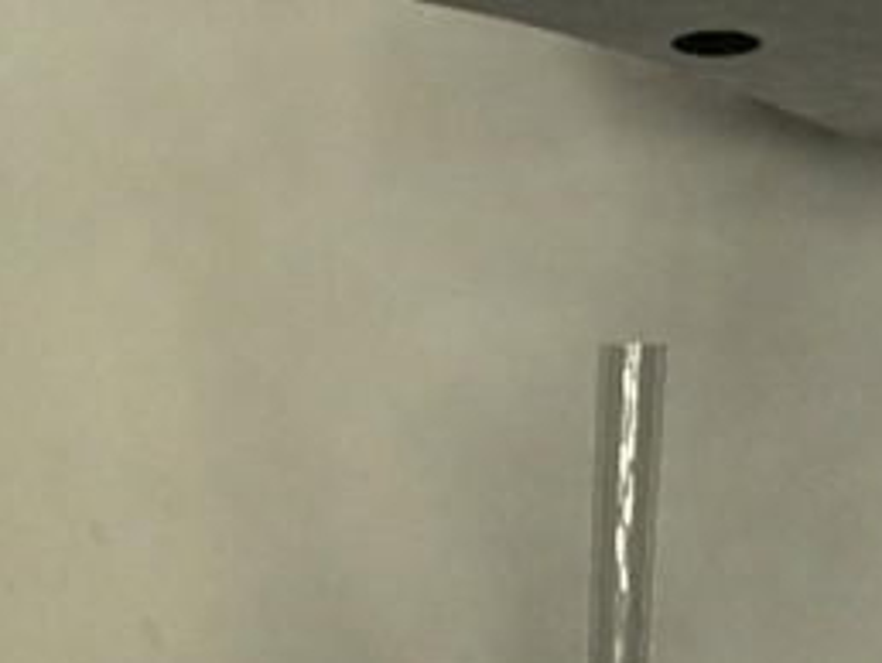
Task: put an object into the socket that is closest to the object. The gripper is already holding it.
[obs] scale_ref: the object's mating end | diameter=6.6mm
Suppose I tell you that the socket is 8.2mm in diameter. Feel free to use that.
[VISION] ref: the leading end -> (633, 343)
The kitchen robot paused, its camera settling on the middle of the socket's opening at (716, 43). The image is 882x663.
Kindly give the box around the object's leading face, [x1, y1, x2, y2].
[597, 342, 669, 345]
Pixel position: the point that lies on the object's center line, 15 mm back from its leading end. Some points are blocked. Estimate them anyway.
(625, 495)
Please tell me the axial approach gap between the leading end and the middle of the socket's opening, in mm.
30.2
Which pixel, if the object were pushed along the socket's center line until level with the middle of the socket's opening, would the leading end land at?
(625, 50)
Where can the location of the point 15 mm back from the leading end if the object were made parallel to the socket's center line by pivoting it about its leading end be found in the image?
(638, 496)
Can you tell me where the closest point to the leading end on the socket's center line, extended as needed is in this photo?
(722, 340)
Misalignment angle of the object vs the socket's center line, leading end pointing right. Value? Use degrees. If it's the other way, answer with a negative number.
4.9
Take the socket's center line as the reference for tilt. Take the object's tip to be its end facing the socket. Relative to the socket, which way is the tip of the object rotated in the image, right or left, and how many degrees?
Right, 4.9 degrees
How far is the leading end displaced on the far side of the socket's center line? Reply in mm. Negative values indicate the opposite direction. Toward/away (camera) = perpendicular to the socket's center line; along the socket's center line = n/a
1.3
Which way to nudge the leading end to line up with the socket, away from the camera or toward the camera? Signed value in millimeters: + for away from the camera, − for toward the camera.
-1.3
